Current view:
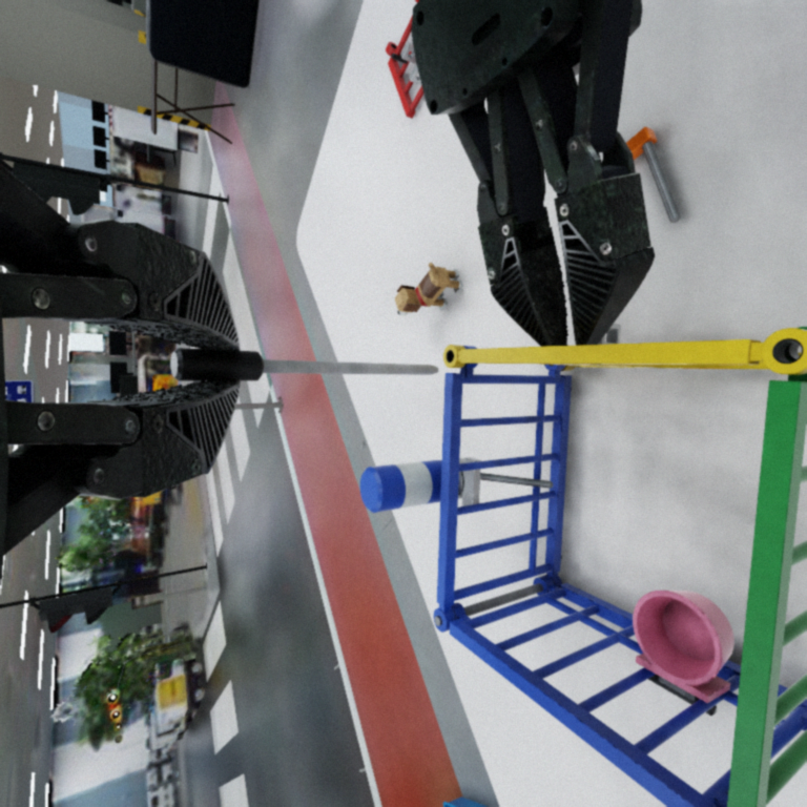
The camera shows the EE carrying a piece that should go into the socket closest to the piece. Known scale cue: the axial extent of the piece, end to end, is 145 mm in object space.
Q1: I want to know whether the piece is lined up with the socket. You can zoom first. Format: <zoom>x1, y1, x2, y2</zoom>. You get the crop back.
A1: <zoom>380, 320, 490, 430</zoom>
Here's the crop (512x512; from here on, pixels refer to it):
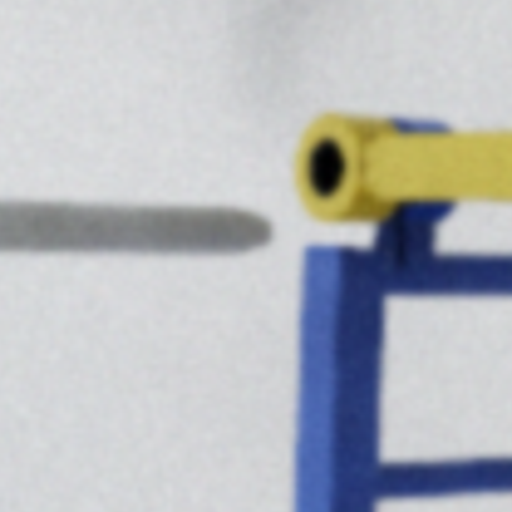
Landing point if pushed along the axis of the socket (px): [316, 233]
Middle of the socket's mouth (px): [325, 167]
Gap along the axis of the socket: 8.5 mm
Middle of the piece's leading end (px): [263, 232]

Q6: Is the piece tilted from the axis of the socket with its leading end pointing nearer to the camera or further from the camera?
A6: Further
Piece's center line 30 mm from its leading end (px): [82, 228]
